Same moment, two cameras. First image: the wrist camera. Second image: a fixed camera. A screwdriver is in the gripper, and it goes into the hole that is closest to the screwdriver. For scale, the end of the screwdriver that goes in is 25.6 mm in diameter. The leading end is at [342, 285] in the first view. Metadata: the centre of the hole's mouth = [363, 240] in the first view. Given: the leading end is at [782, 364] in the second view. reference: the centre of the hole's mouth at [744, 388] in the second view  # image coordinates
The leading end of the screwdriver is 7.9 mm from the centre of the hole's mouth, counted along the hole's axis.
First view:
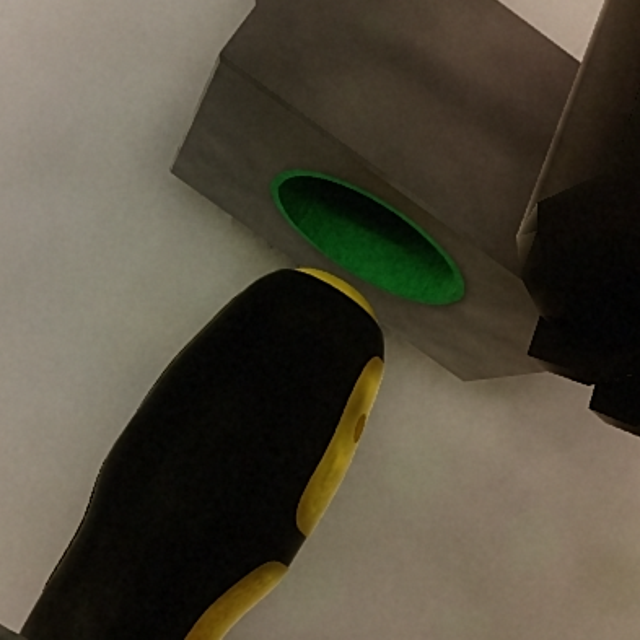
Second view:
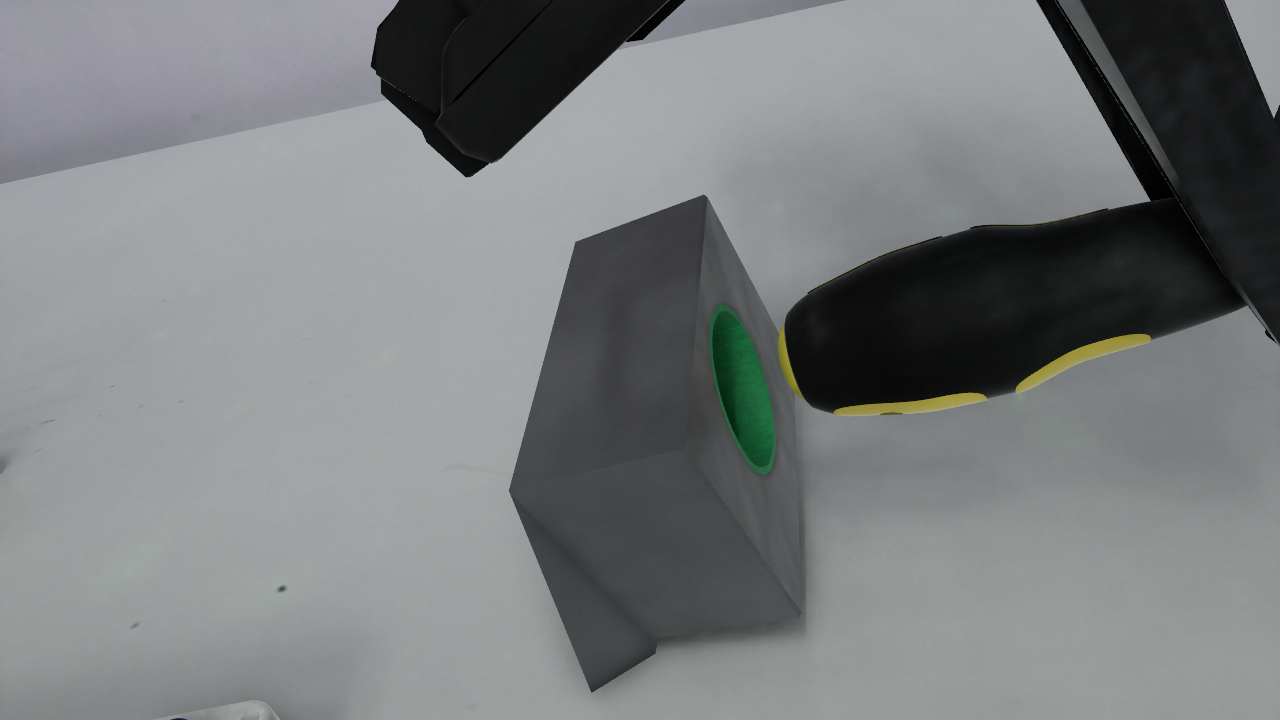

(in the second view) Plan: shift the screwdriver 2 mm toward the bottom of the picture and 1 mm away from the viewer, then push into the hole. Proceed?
Yes. It's already straight, so go ahead.
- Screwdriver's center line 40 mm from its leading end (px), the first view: [167, 555]
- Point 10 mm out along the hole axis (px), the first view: [325, 299]
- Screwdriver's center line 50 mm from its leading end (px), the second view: [1114, 279]
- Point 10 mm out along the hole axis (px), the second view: [800, 373]
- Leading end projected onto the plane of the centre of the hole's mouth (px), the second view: [738, 376]
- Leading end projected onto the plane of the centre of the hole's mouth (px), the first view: [372, 238]
